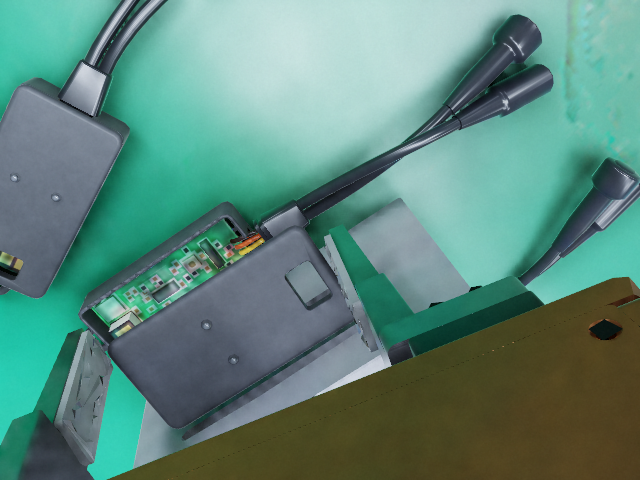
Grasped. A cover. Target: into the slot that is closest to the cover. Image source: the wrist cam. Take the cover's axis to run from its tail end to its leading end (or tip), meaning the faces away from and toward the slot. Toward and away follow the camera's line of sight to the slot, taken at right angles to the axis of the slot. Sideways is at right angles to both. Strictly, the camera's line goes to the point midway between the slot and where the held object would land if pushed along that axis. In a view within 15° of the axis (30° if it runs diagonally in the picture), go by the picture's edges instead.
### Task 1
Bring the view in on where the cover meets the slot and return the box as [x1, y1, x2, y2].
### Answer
[170, 170, 480, 480]
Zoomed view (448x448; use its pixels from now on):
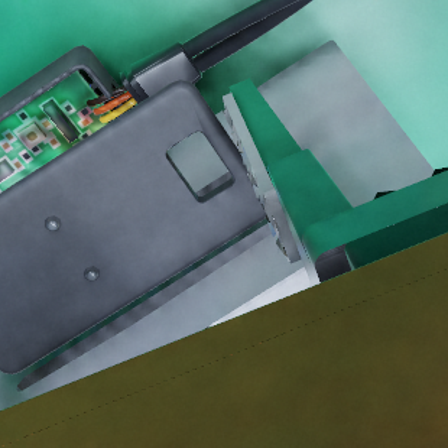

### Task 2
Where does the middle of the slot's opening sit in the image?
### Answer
(149, 305)

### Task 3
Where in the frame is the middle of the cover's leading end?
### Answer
(141, 296)

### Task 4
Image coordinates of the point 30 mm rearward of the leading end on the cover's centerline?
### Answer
(57, 186)

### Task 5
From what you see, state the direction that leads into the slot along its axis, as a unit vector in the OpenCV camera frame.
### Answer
[0.54, 0.74, 0.40]

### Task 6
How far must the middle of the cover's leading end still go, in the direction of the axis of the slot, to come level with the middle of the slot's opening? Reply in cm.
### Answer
0.3 cm

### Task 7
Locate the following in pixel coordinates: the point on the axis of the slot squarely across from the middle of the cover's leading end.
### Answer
(142, 297)

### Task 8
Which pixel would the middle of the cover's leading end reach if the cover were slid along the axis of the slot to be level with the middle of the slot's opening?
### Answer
(148, 305)

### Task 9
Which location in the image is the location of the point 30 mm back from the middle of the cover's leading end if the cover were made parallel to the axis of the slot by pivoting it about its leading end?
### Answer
(53, 195)

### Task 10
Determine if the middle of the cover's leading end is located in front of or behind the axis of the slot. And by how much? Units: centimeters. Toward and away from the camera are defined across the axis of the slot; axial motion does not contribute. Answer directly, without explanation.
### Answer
behind, 0.1 cm

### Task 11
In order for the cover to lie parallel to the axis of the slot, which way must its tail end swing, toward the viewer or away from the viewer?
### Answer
toward

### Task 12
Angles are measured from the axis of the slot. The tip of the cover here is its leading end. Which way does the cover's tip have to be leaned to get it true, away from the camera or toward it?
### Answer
Away

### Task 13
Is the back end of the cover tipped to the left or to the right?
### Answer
right

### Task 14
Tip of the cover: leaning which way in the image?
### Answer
Left
